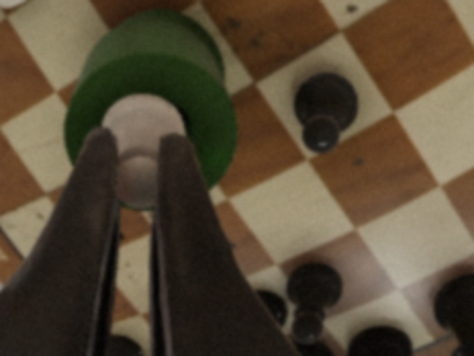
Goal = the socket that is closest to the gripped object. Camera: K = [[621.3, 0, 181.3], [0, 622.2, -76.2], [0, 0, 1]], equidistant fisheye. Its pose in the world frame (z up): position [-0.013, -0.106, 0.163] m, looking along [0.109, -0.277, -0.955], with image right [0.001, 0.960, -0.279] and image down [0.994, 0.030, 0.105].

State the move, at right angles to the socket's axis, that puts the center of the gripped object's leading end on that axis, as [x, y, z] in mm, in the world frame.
[1.8, 1.4, -0.4]

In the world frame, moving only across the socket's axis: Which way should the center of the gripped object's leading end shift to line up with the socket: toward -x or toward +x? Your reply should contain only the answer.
+x

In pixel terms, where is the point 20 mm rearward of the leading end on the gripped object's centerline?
[140, 183]

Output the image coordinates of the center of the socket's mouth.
[150, 137]

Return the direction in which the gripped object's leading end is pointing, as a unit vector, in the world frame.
[-0.01, -0.31, -0.95]

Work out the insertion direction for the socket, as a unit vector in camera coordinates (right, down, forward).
[-0.05, -0.05, 1.00]

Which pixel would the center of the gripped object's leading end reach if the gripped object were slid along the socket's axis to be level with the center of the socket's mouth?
[143, 128]

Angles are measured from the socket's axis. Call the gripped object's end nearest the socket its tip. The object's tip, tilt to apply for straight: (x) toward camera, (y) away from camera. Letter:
y

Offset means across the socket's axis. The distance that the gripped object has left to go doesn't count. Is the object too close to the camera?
Yes.

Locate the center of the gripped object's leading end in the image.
[143, 130]

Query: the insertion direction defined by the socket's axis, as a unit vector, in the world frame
[0.06, -0.33, -0.94]

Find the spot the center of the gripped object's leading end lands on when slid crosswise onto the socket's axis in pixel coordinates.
[150, 139]

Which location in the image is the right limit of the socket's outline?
[194, 137]

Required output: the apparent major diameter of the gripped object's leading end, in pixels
83 px

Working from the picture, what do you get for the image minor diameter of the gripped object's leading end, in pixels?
73 px
